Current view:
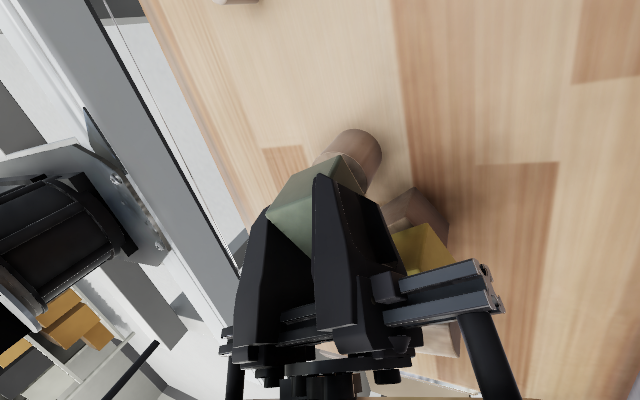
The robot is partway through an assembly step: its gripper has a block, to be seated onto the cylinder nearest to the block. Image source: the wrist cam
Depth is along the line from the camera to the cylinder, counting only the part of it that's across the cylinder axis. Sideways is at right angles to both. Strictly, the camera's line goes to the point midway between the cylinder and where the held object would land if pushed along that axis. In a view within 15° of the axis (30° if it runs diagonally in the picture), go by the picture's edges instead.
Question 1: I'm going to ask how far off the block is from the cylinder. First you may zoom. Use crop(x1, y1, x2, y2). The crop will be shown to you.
crop(250, 110, 400, 260)
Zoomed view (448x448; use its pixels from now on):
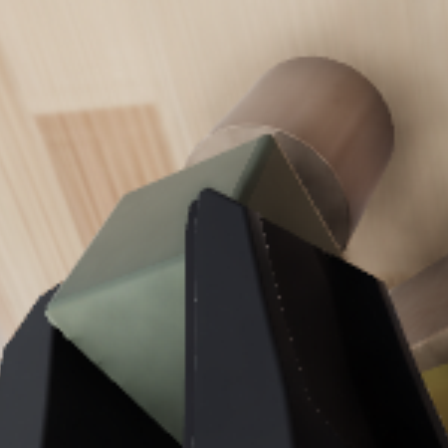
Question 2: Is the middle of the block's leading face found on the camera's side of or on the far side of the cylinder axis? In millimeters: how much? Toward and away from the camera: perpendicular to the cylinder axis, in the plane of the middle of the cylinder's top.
0 mm
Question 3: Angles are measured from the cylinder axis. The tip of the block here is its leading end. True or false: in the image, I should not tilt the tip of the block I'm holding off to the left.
True
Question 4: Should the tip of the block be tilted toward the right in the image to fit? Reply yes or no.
yes
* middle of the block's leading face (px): x=240, y=240
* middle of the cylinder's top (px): x=261, y=210
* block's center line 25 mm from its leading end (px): x=192, y=355
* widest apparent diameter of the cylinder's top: 183 px
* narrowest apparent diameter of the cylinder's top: 148 px
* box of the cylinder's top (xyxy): [178, 125, 349, 287]
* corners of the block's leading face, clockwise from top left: x=117, y=193, x=272, y=128, x=365, y=289, x=214, y=332
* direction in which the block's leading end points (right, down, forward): [0.27, -0.60, 0.76]
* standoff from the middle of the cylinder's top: 9 mm
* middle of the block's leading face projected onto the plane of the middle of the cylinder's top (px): x=262, y=210
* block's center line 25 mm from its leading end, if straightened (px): x=166, y=343
